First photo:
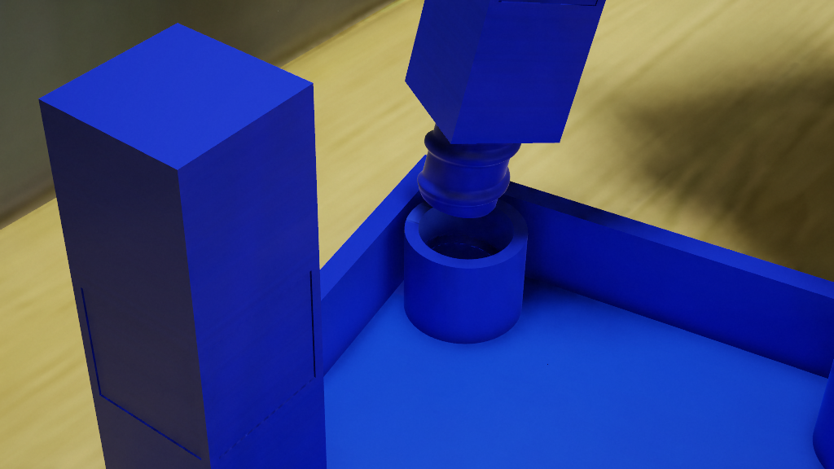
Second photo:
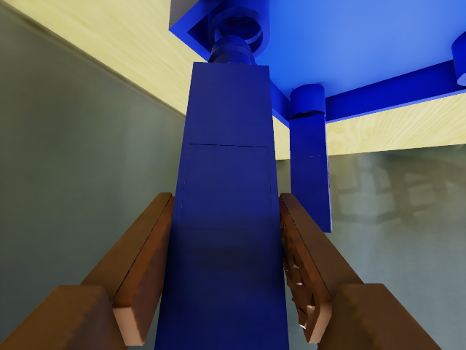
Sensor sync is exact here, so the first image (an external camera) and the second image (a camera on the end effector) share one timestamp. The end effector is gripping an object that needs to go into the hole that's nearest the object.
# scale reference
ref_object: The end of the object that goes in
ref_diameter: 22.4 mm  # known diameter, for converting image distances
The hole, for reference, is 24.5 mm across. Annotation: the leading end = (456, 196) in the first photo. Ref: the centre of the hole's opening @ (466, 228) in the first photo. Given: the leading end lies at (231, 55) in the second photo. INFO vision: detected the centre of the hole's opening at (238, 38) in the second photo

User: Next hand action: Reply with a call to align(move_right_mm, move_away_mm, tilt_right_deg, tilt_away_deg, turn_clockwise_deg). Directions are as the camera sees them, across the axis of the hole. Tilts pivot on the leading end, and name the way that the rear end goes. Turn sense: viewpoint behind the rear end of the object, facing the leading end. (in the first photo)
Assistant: align(2.9, -2.6, -12, -6, 0)
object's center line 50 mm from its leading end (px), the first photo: (506, 18)
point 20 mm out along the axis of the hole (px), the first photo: (469, 165)
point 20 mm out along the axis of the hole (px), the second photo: (237, 74)
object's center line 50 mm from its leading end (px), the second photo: (228, 139)
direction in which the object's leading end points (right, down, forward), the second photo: [0.02, -0.93, 0.37]
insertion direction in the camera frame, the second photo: [0.02, -0.99, 0.15]
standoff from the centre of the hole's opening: 8 mm
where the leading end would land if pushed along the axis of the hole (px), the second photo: (231, 40)
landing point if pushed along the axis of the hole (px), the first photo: (455, 222)
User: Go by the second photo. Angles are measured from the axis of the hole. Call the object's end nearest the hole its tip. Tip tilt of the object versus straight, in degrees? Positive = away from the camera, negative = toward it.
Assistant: +13°
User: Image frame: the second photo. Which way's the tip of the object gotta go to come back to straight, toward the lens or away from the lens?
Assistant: Toward
